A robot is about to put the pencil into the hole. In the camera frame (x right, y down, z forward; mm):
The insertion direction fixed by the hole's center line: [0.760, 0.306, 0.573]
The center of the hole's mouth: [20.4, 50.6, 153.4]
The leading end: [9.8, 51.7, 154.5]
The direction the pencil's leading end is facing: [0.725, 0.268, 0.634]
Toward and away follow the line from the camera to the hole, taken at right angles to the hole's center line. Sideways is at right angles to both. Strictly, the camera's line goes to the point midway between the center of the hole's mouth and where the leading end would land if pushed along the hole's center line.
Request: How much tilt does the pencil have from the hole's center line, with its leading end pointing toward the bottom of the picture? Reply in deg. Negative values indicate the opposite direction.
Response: -2.7

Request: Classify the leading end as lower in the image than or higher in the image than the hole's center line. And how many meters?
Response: lower, 0.0023 m

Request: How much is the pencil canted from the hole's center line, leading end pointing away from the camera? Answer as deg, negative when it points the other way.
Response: 3.7

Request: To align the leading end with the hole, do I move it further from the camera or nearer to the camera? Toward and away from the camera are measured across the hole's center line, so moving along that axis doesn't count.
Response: nearer
